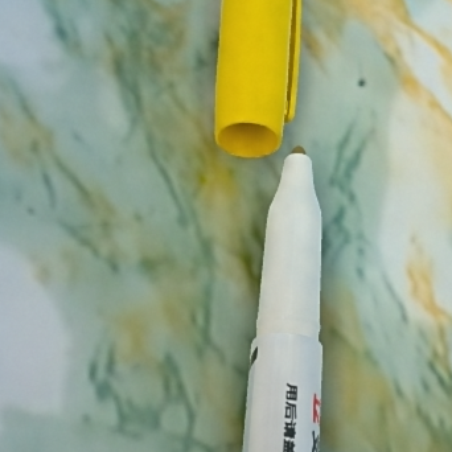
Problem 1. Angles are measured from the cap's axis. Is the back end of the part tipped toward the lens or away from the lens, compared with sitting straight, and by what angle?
Away from the lens, 3°
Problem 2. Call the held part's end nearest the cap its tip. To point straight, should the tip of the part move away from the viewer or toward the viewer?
away
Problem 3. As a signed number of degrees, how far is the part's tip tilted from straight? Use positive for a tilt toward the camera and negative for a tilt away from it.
+3°
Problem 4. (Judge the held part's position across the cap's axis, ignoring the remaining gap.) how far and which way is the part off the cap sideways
8.0 mm right
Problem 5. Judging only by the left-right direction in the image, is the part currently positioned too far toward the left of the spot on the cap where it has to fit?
No
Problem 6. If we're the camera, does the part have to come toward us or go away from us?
away from us
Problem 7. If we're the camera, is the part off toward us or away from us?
toward us
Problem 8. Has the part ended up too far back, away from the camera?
No
